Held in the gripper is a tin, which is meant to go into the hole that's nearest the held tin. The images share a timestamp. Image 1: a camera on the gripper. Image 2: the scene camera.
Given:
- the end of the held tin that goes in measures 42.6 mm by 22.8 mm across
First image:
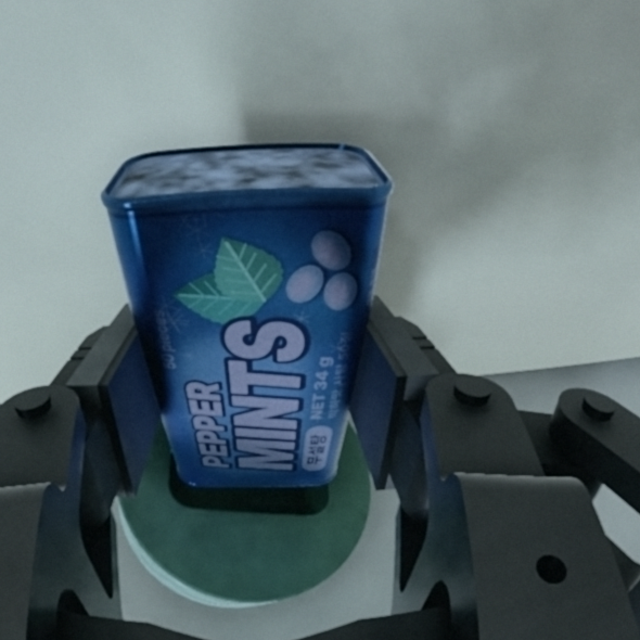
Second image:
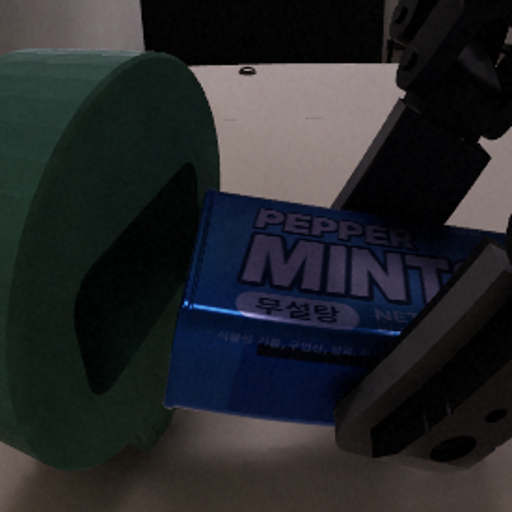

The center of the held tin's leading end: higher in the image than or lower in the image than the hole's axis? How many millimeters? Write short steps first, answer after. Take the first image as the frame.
Leading end at (256, 451), hole at (251, 468)
Gap along the axis ≈ 6.8 mm
Pushed straight in, it lands at (250, 460)
Its miss has a component of 7.5 px up in the image
Scale that way ≈ 3.23 px/mm
Offset = 7.5 / 3.23 = 2.3 mm
Final answer: higher, 2.3 mm
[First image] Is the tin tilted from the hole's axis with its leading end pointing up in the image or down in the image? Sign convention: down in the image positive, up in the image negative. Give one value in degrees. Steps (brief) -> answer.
Leading end at (256, 451)
50 mm back along its center line: (255, 304)
If it were straight, that would be at (326, 338)
The difference has a component of 31.7 px up in the image
At about 4.18 px/mm, that's 31.7 / 4.18 = 7.6 mm
Its rear end leans asin(7.6 / 50) = 9° that way, so its leading end points down in the image
Final answer: 9
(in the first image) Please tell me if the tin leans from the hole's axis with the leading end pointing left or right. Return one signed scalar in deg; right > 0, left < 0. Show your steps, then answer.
Leading end at (256, 451)
50 mm back along its center line: (255, 304)
If it were straight, that would be at (326, 338)
The difference has a component of 65.1 px left
At about 5.3 px/mm, that's 65.1 / 5.3 = 12.3 mm
Its rear end leans asin(12.3 / 50) = 14° that way, so its leading end points right
Final answer: 14
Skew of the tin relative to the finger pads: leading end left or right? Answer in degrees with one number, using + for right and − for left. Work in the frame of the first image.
-1
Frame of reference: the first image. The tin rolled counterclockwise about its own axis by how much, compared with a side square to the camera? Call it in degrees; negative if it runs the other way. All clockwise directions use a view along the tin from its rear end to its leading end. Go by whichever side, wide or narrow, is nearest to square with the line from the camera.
0
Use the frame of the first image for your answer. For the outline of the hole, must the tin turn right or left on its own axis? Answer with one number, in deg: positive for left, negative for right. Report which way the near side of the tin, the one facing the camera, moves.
-1
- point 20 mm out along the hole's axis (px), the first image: (271, 438)
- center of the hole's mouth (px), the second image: (150, 270)
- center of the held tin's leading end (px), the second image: (187, 288)
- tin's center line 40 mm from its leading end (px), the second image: (402, 318)
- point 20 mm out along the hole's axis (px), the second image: (259, 295)
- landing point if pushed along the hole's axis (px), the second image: (152, 279)
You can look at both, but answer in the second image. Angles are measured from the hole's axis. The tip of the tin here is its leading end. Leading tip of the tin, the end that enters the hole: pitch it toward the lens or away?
Away
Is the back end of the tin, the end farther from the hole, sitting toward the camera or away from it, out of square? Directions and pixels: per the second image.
Away from it
